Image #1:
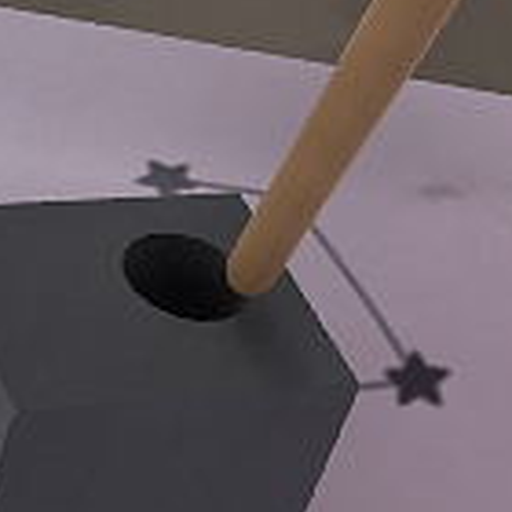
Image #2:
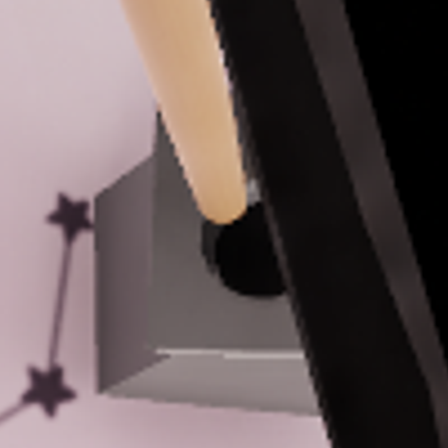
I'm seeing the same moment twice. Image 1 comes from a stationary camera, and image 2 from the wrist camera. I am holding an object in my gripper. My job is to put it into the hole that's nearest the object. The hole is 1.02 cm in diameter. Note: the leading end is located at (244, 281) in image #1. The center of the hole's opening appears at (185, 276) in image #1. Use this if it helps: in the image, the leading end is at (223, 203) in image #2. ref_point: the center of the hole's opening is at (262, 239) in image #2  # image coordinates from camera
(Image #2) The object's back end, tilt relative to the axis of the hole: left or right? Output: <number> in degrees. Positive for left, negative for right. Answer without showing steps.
1

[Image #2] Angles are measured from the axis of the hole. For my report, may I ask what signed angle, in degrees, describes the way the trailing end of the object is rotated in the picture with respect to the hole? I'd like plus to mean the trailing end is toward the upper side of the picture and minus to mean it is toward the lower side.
+10°

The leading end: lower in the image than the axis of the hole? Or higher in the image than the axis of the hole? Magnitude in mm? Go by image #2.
higher, 3 mm

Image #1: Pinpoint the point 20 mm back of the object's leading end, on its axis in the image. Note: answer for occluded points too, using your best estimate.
(350, 107)

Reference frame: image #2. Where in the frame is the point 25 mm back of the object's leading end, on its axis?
(202, 129)

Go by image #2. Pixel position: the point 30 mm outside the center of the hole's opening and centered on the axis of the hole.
(251, 219)

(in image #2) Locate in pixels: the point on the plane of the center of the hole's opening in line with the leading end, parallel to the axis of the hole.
(224, 205)

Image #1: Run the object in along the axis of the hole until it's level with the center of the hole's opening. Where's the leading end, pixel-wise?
(237, 298)
